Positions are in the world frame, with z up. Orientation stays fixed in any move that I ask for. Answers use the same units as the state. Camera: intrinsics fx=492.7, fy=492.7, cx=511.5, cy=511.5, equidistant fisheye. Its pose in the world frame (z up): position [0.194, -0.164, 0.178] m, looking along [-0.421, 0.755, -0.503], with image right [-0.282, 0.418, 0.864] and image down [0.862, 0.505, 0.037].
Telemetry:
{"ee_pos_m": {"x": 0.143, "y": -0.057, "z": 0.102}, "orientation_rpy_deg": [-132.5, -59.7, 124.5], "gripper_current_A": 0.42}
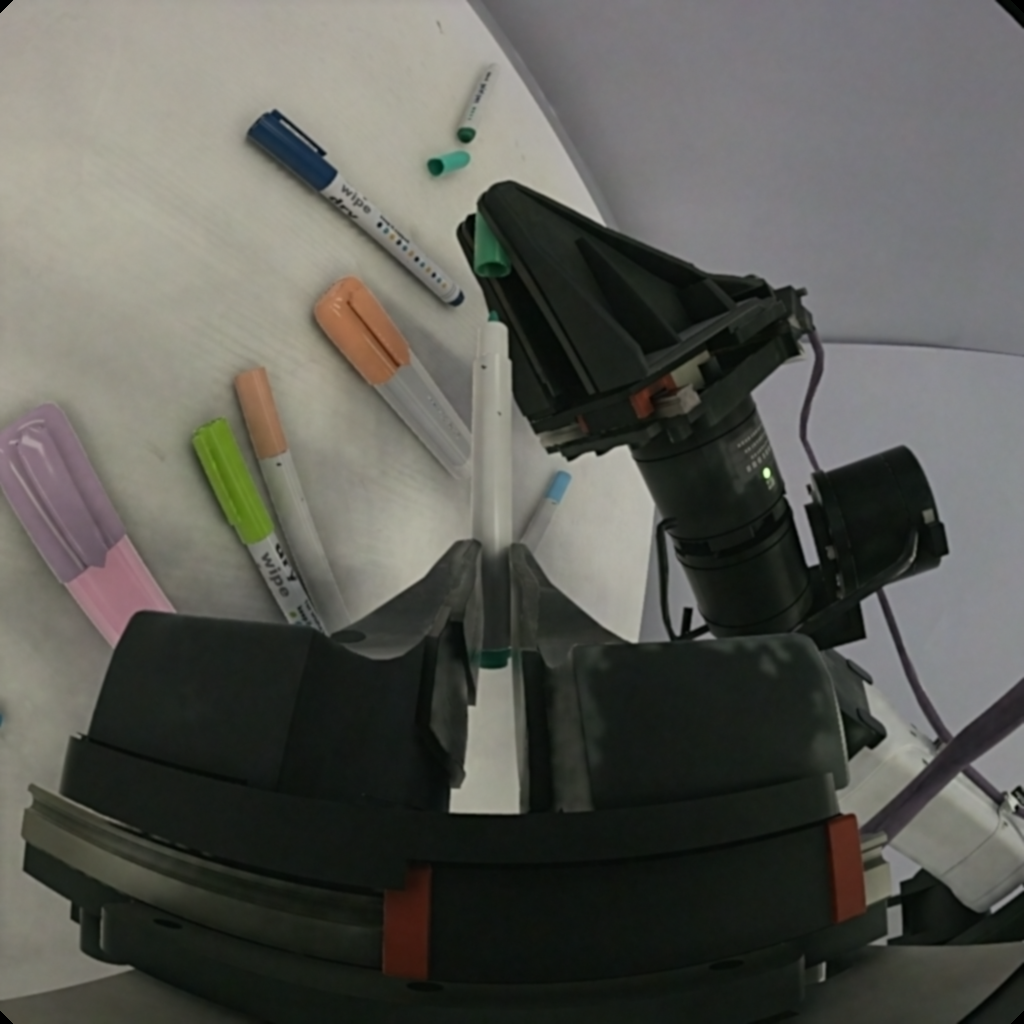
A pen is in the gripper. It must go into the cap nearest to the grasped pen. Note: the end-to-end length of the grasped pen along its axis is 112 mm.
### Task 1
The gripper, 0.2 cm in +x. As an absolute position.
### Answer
{"x": 0.145, "y": -0.057, "z": 0.102}
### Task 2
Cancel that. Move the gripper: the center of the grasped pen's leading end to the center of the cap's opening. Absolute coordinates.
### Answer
{"x": 0.132, "y": -0.067, "z": 0.103}
